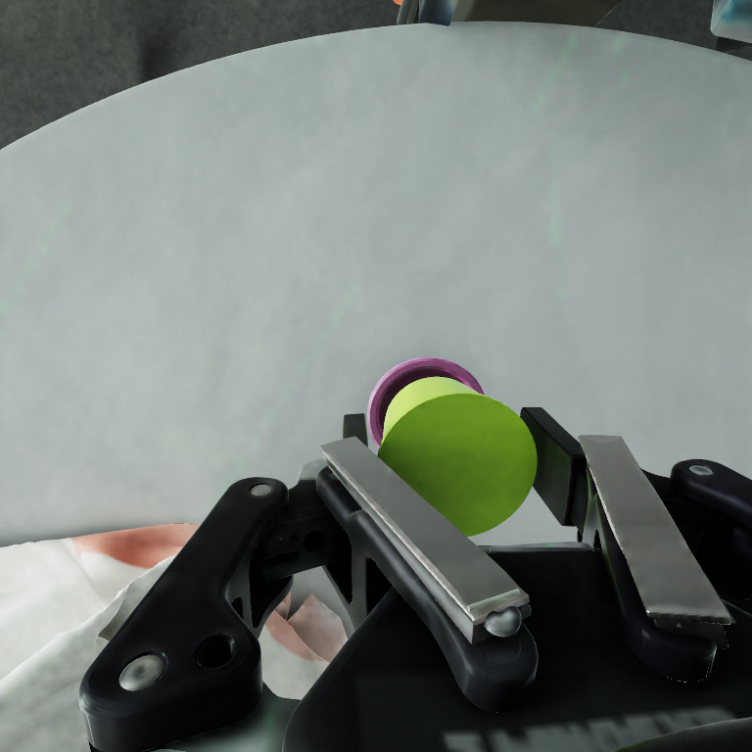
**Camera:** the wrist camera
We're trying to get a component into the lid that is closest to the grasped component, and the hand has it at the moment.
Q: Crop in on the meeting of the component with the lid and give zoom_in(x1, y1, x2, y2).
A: zoom_in(350, 300, 570, 520)
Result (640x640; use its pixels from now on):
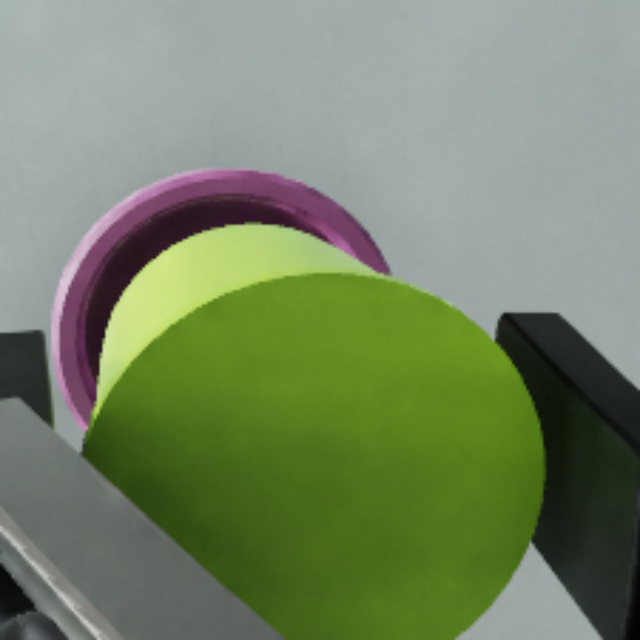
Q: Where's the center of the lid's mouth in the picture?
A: (228, 335)
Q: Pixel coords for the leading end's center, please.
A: (244, 354)
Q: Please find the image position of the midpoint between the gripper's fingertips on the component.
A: (261, 389)
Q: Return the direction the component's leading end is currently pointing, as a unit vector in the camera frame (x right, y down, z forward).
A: [-0.07, -0.19, 0.98]
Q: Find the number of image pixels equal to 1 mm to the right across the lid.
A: 6.9
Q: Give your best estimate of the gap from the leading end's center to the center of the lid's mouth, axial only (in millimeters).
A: 18.6 mm
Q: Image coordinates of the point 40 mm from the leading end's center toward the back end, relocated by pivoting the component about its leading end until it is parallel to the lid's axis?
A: (314, 440)
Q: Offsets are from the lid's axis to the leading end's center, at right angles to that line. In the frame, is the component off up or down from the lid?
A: up
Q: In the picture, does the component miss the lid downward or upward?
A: It misses upward in the picture.
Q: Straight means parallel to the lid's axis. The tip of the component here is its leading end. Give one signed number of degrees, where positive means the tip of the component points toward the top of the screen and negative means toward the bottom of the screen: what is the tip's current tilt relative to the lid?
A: 3
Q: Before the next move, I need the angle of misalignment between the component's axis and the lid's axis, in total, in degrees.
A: 3°
